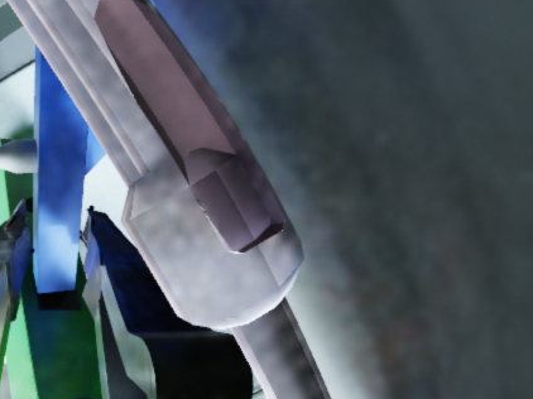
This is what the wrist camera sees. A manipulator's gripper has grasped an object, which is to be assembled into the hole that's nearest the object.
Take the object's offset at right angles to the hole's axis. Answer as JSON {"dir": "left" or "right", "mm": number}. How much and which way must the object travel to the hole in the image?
{"dir": "right", "mm": 3.5}
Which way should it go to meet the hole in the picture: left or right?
Right
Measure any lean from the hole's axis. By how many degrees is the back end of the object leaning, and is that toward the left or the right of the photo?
15°, toward the left.
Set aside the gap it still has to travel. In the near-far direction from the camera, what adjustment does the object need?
Move it nearer the camera.
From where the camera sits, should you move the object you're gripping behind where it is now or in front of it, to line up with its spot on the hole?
In front
